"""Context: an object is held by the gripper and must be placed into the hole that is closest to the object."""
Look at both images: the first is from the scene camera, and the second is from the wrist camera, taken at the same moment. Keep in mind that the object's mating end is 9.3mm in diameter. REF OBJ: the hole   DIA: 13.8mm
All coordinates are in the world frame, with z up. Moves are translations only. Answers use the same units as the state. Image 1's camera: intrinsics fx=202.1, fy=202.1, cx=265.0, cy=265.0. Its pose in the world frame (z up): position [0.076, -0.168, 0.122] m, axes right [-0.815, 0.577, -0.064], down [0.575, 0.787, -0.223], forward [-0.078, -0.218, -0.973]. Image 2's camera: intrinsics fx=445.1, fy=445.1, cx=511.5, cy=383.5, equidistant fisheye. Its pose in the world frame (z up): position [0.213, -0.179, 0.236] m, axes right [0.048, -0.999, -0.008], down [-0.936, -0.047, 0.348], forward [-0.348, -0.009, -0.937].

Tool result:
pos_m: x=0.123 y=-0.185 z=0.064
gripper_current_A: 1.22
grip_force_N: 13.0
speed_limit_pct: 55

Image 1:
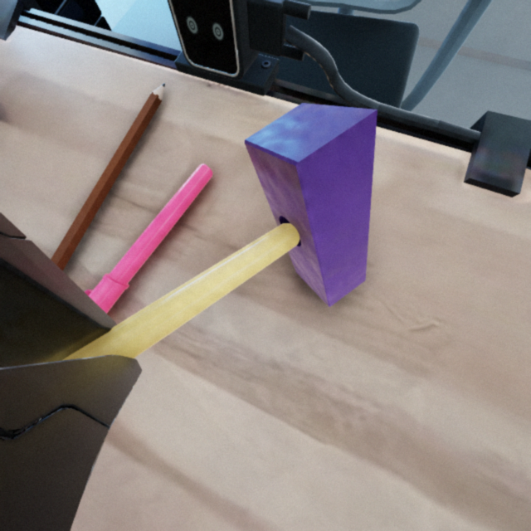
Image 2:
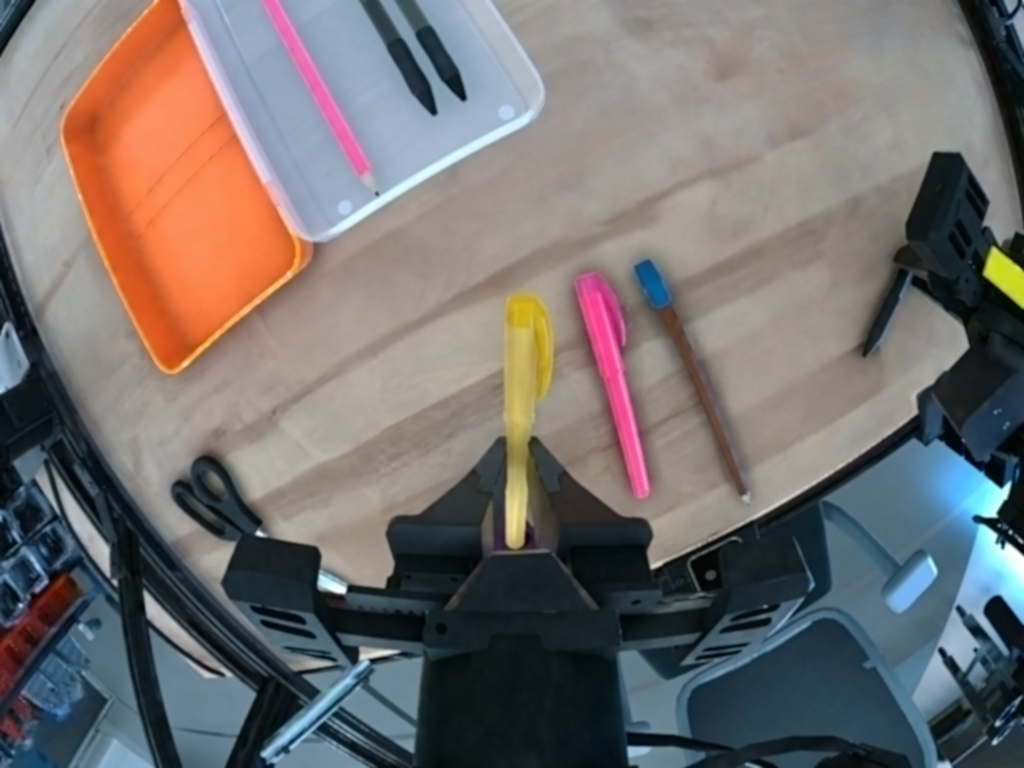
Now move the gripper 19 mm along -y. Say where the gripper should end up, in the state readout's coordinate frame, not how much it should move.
x=0.123 y=-0.204 z=0.064
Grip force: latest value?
13.0 N
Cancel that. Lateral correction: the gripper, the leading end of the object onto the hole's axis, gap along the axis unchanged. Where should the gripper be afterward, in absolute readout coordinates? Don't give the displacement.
x=0.123 y=-0.188 z=0.058
